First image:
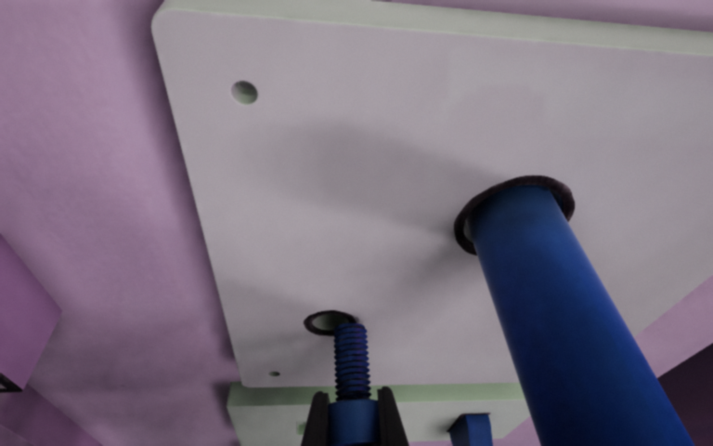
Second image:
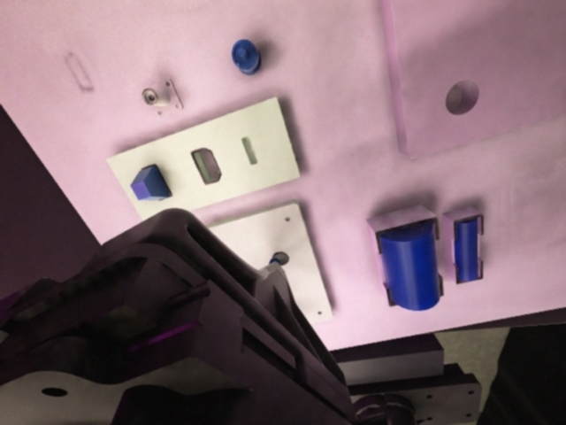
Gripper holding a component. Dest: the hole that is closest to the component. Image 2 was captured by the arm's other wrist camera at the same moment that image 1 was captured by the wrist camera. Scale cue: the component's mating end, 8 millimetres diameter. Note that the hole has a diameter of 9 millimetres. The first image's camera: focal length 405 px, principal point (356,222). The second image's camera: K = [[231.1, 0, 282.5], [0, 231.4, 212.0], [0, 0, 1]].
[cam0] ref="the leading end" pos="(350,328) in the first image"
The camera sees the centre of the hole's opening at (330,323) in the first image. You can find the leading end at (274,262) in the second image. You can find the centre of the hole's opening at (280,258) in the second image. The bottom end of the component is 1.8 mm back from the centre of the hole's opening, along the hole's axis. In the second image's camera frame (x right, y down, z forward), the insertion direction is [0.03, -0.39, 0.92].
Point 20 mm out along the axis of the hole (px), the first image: (331,409)
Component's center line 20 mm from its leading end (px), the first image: (354,419)
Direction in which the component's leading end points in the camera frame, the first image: [-0.06, -0.83, 0.55]
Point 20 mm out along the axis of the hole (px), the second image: (279,275)
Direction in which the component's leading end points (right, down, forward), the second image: [0.10, -0.25, 0.96]
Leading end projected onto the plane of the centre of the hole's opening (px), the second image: (274,261)
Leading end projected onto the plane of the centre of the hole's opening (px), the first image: (349,322)
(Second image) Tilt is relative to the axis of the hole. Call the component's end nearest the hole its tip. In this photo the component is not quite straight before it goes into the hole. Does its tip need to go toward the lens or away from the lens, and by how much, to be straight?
Toward the lens, 8°
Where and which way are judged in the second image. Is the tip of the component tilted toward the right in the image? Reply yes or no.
yes
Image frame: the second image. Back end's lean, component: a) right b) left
b
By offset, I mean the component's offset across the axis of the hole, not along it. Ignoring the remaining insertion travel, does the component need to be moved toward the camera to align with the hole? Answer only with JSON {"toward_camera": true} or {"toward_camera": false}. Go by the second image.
{"toward_camera": true}
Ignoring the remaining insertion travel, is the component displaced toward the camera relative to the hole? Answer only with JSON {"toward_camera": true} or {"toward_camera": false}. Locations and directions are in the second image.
{"toward_camera": false}
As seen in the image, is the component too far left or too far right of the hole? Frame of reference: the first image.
Too far right
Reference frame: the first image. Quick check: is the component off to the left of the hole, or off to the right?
It's off to the right.
